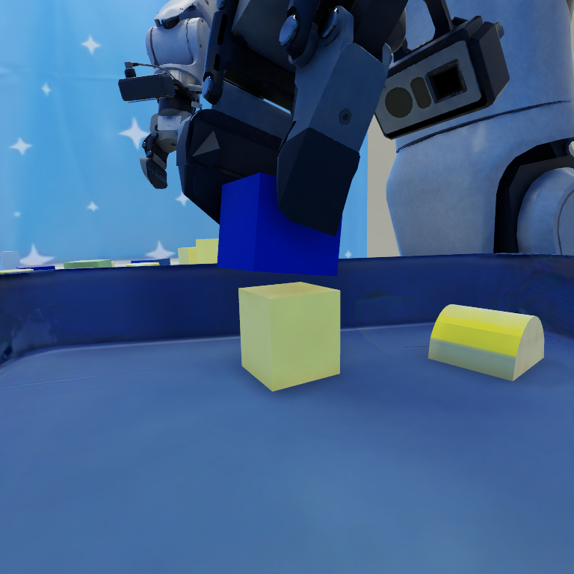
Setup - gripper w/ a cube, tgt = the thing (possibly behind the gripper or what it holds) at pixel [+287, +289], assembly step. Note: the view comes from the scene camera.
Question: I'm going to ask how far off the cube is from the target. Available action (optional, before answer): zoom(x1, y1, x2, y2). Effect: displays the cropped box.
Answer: zoom(160, 180, 360, 380)
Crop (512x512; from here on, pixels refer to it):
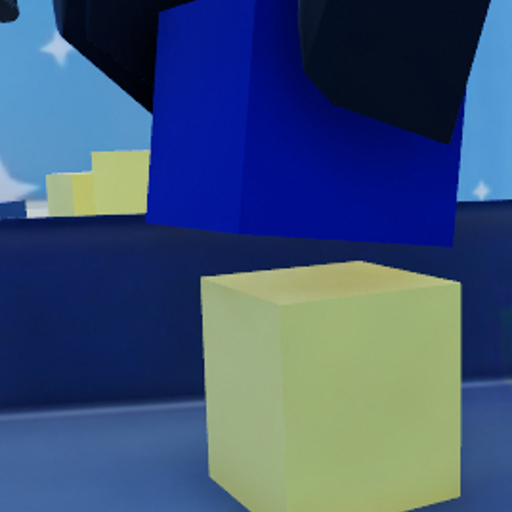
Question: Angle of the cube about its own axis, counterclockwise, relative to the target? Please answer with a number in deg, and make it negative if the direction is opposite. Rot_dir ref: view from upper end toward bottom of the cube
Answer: +6
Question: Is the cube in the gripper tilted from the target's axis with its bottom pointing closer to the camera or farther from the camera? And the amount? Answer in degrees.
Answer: closer, 5 deg
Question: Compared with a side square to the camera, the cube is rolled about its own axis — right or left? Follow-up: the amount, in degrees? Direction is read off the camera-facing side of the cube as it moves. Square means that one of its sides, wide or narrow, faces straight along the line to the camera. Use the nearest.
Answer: right, 34 deg
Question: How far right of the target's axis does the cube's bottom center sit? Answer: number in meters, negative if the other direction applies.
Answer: -0.0037
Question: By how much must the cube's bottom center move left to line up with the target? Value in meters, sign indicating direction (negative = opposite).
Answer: -0.0037
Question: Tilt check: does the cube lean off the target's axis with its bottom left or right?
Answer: left
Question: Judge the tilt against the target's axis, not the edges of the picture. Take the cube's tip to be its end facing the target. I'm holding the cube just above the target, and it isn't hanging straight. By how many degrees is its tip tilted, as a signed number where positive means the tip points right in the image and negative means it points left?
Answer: -6°
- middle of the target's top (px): (325,279)
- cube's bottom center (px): (298,234)
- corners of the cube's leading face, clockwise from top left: (145,222), (341,235), (452,247), (238,234)
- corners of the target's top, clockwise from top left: (198,277), (359,261), (462,281), (279,303)
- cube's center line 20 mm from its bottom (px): (308,94)
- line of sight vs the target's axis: 81 deg
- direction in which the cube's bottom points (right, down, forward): [-0.08, 0.99, 0.06]
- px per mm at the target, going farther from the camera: 1.0
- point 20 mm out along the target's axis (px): (321,139)
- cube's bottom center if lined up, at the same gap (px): (324,234)
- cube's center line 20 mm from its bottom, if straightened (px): (294,93)
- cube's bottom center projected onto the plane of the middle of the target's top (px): (299,280)
